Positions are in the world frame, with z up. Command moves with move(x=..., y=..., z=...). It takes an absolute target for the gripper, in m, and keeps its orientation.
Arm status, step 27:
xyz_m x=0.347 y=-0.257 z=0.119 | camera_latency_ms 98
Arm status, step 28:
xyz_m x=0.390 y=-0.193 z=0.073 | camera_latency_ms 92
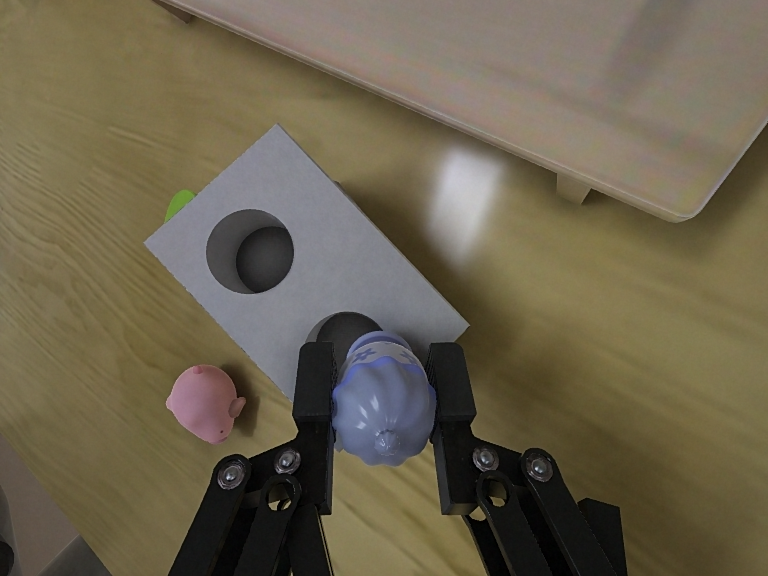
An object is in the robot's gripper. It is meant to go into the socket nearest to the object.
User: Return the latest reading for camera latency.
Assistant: 92 ms

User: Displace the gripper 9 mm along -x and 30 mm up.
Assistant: move(x=0.381, y=-0.193, z=0.103)
